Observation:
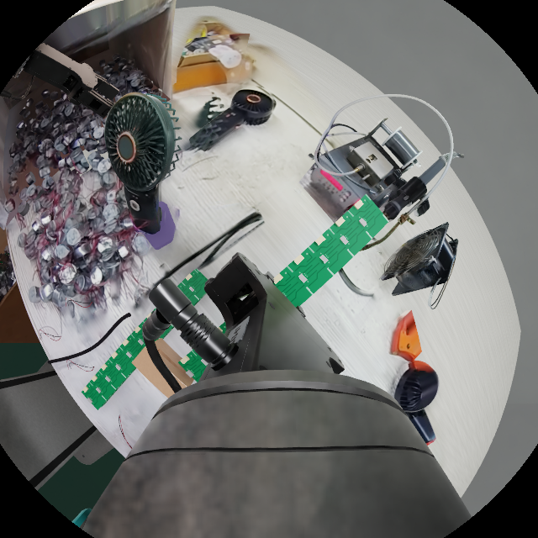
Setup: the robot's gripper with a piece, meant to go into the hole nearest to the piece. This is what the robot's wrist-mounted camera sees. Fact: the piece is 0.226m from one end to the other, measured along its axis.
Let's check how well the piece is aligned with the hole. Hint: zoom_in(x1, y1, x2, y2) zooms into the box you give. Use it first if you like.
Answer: zoom_in(140, 330, 250, 440)
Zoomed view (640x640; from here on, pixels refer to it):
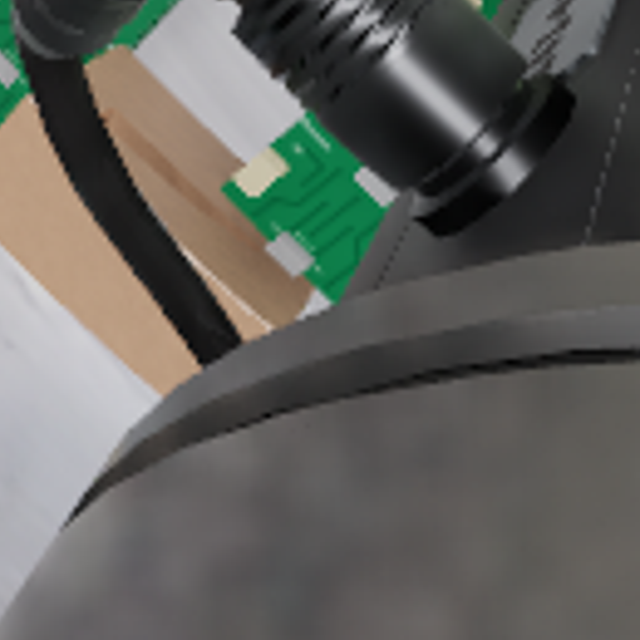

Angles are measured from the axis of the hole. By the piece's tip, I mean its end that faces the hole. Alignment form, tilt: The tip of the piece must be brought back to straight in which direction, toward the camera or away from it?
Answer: The tip must be brought back 13° toward the camera.

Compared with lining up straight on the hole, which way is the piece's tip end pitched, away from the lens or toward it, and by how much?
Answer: Away from the lens, 13°
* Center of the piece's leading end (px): (283, 259)
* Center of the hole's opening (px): (180, 185)
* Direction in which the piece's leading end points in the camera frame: [-0.74, 0.67, 0.08]
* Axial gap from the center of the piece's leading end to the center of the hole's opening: 3.2 mm
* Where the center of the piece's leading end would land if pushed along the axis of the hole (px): (272, 271)
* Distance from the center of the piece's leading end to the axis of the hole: 20.2 mm
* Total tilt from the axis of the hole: 13°
